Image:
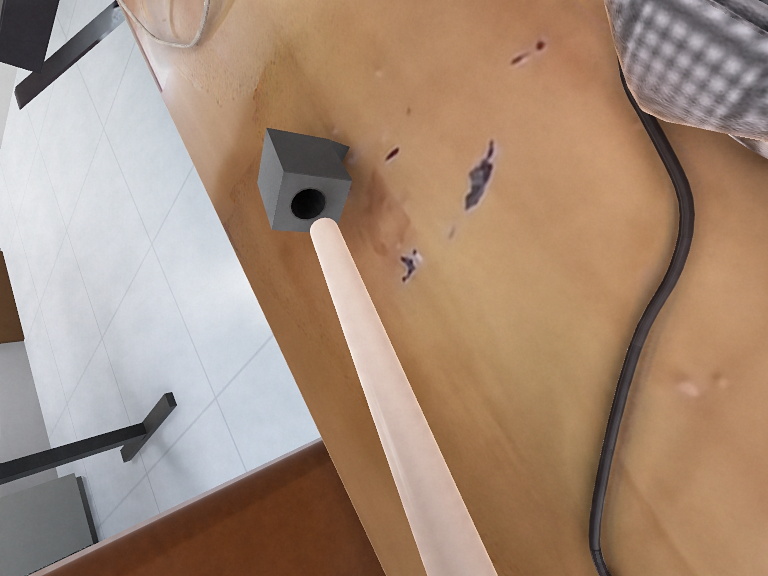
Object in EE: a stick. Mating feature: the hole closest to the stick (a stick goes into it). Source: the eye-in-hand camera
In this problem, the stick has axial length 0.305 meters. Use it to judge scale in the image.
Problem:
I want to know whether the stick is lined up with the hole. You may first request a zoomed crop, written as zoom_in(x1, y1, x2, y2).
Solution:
zoom_in(220, 160, 380, 320)
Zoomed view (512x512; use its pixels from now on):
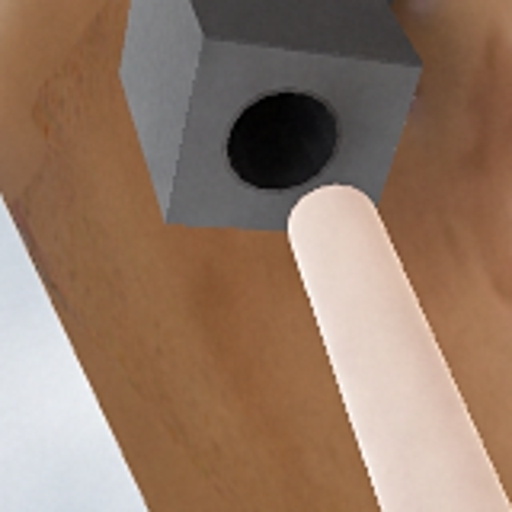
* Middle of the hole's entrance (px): (282, 142)
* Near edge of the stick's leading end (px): (316, 187)
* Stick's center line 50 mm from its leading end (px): (448, 487)
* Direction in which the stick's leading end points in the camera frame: [-0.32, -0.58, 0.75]
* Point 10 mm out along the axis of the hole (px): (302, 189)
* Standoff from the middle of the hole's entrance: 16 mm
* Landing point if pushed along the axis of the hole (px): (300, 151)
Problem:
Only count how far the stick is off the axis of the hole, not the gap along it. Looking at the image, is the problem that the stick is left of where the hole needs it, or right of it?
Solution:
It's right of it.
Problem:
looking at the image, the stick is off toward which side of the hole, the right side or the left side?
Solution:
the right side
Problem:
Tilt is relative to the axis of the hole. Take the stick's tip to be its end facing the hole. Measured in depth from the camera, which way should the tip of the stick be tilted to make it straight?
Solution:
Toward the camera
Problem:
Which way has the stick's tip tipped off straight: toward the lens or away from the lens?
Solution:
Away from the lens, by 10°.
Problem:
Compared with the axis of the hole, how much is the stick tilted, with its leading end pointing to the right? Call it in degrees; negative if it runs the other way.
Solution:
0
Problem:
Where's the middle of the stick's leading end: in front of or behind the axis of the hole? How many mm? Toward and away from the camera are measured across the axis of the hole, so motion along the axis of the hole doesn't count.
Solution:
Behind, 2 mm
